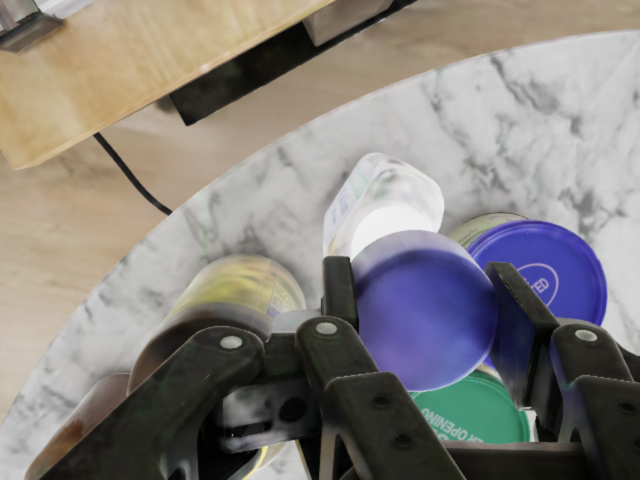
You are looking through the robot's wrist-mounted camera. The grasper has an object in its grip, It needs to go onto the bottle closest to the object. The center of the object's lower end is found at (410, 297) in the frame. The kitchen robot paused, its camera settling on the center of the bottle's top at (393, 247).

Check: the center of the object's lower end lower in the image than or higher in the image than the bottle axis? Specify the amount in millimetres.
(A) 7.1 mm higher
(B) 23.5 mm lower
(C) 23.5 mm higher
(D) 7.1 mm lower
A
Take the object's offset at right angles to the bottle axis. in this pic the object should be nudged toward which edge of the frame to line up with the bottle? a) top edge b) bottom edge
b
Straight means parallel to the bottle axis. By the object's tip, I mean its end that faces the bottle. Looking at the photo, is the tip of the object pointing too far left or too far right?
It's pointing too far left.
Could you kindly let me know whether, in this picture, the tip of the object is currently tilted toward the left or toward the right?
The tip is tilted toward the left.
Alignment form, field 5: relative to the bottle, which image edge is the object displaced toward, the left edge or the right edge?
Left edge
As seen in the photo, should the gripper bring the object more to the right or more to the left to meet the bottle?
It should bring it more to the right.
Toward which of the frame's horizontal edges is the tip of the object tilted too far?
Toward the top edge
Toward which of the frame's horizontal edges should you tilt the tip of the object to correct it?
Toward the bottom edge
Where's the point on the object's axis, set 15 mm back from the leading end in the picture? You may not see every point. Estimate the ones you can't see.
(420, 321)
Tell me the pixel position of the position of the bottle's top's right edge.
(436, 247)
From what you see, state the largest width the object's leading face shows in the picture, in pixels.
145 px
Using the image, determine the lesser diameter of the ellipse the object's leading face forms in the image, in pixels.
129 px
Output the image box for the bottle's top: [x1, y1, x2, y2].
[351, 205, 436, 288]
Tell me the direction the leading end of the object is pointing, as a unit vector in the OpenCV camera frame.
[-0.05, -0.31, 0.95]
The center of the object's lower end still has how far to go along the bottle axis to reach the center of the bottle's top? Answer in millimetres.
Hard to tell from nearly end-on: roughly 74 to 102 mm. A side view would settle it.
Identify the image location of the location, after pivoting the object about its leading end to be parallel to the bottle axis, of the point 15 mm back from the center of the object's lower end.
(418, 314)
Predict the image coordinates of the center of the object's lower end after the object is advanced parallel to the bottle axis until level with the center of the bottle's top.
(378, 231)
